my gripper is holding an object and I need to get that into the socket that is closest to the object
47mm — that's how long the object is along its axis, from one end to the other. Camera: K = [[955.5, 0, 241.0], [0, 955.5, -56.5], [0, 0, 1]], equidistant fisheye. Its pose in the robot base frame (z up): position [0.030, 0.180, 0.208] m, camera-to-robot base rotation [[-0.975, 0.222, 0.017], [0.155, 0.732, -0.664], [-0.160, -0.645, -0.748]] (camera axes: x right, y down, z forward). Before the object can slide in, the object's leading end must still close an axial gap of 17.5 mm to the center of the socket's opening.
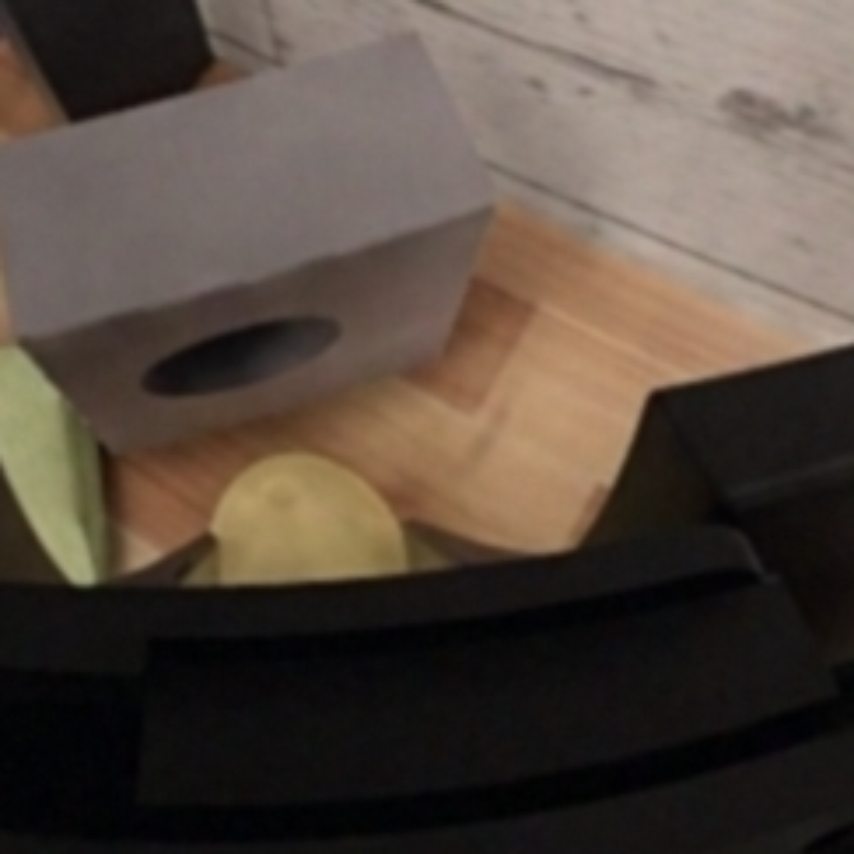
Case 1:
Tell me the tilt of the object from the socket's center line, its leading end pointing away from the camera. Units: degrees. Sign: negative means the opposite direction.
-6
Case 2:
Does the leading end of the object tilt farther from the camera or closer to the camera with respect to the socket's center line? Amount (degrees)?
Closer, 6°
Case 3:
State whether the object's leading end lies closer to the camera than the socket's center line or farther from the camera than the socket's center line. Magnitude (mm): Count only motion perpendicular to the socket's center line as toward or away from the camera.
Farther, 3 mm
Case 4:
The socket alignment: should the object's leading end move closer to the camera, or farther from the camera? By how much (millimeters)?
Closer, 3 mm
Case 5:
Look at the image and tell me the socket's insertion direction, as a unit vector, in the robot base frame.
[0.13, -0.99, 0.00]
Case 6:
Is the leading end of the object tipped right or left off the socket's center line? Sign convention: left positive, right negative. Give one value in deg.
0
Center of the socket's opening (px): (242, 360)
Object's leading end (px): (271, 457)
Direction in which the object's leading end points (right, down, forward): [-0.29, -0.77, 0.57]
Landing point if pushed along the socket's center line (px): (242, 365)
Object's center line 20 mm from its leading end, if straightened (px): (307, 566)
